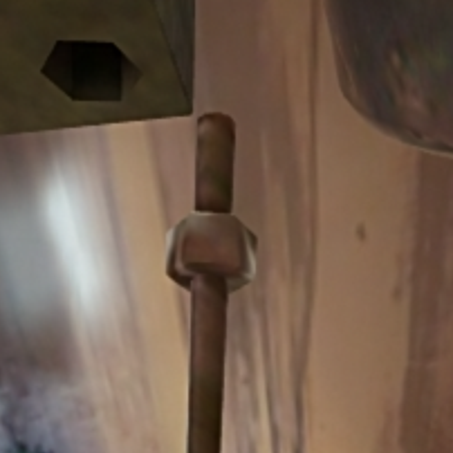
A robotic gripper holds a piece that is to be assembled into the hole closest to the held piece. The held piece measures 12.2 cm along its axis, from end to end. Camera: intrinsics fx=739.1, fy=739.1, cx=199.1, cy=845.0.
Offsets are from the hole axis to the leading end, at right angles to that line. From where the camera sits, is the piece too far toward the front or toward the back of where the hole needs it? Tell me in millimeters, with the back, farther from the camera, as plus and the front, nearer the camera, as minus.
-1.7 mm
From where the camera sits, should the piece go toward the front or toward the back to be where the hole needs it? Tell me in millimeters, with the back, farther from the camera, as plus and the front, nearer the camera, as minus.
+1.7 mm
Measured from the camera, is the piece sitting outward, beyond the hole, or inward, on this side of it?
Inward
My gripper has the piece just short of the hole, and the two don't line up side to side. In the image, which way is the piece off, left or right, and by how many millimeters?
Right, 14.0 mm
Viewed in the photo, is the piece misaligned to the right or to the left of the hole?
Right
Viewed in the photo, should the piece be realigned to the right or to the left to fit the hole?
Left
